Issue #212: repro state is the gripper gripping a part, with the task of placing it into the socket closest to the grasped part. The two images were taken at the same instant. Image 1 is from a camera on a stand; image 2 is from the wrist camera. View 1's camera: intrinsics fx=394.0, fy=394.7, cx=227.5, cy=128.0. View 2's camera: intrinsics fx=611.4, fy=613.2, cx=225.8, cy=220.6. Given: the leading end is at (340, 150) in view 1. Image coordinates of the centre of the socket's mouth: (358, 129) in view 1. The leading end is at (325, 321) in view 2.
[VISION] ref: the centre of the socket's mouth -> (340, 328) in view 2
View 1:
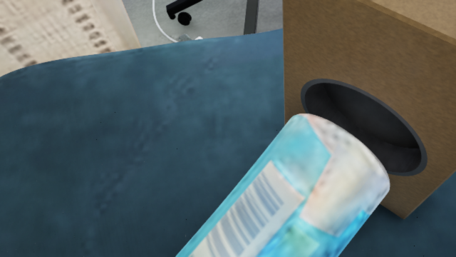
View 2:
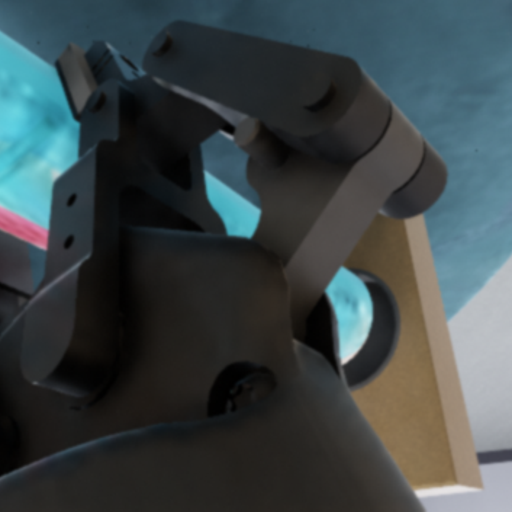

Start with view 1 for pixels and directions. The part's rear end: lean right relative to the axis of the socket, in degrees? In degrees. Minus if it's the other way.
-2
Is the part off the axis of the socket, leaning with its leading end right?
yes
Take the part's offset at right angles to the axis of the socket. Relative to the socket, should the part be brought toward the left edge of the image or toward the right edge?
It should be brought toward the right edge.
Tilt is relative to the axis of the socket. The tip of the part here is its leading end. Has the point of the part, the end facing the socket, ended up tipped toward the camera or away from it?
Toward the camera
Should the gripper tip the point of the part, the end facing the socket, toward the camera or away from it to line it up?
Away from it
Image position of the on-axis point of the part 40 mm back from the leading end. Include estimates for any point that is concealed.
(277, 228)
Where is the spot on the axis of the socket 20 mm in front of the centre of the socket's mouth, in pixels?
(330, 166)
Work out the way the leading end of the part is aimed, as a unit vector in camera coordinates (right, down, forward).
[0.66, -0.73, 0.20]
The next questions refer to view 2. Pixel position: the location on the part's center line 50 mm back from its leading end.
(250, 278)
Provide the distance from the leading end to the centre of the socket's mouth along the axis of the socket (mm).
12 mm
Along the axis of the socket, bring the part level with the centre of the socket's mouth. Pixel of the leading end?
(341, 328)
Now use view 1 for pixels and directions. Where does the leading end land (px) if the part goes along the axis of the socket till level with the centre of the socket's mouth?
(356, 128)
